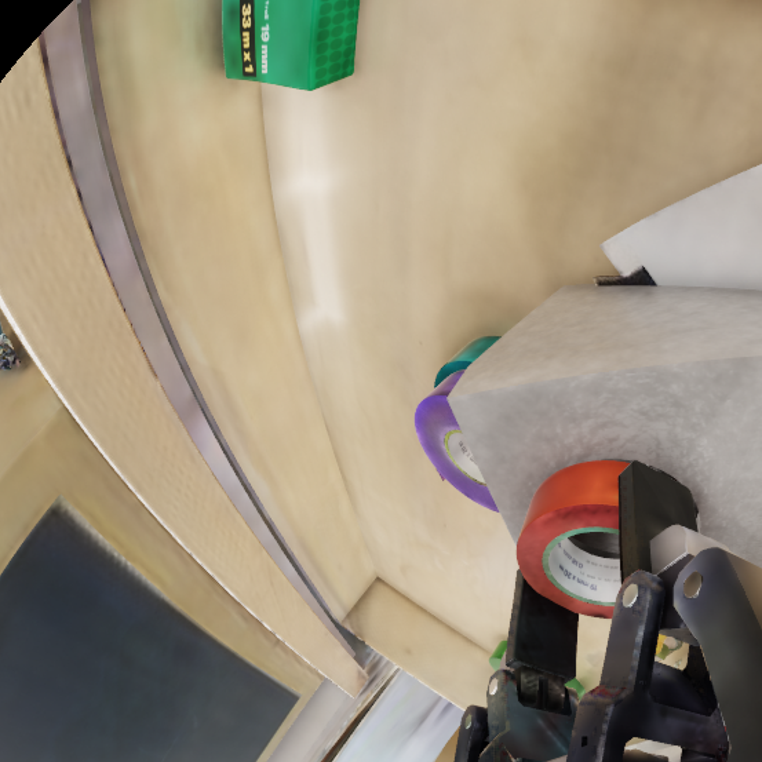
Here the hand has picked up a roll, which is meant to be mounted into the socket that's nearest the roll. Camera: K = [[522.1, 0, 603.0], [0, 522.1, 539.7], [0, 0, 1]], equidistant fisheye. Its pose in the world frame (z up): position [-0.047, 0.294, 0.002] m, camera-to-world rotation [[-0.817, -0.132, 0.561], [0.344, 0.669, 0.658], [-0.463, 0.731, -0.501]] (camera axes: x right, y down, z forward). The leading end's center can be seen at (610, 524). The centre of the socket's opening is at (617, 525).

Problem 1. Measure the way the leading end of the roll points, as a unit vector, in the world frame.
[0.38, 0.00, -0.93]
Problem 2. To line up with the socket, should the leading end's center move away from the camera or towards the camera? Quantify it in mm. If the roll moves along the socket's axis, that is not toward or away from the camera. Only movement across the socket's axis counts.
1 mm away
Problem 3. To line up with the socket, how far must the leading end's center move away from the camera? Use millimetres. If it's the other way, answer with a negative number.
1
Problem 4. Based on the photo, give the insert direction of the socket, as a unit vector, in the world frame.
[0.37, 0.00, -0.93]
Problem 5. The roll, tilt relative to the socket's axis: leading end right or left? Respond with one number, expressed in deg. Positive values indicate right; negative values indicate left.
0
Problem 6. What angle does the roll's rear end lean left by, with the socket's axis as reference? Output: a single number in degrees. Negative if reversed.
0
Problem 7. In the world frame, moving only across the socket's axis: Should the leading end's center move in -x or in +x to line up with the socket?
-x
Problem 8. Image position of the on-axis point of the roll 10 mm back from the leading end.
(607, 547)
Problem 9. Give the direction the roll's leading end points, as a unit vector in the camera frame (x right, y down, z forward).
[0.12, -0.73, 0.67]
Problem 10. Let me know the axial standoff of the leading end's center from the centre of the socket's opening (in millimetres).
1
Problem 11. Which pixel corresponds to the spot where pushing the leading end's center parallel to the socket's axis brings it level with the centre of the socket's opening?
(611, 522)
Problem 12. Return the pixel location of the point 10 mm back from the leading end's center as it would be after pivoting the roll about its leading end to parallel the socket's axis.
(606, 547)
